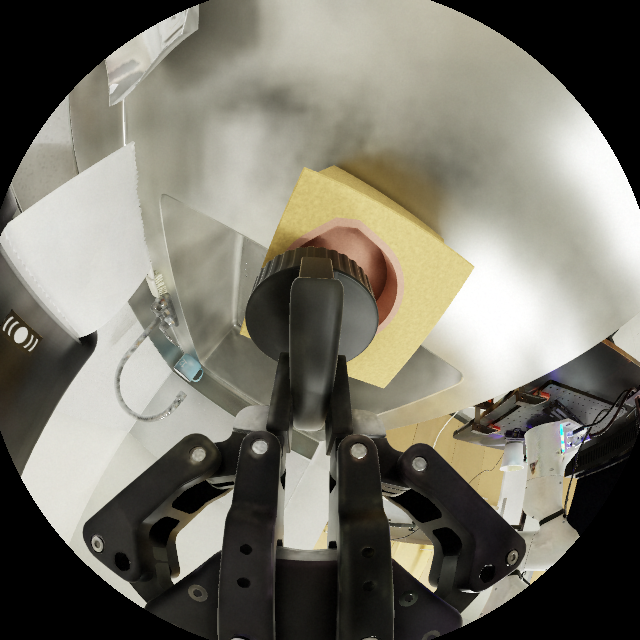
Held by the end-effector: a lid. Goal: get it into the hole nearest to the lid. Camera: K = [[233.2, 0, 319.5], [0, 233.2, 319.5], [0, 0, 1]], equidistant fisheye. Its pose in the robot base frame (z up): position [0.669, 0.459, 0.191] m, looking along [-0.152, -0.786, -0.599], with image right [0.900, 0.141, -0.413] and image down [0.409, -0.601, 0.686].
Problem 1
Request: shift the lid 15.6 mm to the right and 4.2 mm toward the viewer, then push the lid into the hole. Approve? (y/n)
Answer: No. Swing the lid's rear end 2.9 degrees to the left and 9.4 degrees toward the viewer, pivoting on its leading end. Then make that move, and push it straight in.
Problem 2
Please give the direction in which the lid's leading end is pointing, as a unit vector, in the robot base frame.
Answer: [-0.38, -0.23, -0.90]
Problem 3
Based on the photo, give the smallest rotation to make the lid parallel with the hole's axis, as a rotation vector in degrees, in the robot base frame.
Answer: [-8, -4, 4]
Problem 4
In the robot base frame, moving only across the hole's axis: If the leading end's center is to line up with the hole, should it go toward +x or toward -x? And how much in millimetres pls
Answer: +x, 13.2 mm
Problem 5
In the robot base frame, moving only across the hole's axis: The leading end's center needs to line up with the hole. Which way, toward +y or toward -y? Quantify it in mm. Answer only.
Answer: +y, 5.9 mm
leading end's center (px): (312, 302)
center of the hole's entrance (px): (339, 292)
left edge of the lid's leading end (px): (253, 302)
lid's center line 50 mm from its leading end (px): (310, 373)
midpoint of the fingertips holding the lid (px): (311, 368)
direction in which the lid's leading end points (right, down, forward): [-0.01, -0.63, 0.77]
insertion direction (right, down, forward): [0.04, -0.50, 0.87]
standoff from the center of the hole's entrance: 6.9 mm
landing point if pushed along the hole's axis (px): (313, 297)
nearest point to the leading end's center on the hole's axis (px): (340, 297)
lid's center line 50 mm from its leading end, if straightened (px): (303, 358)
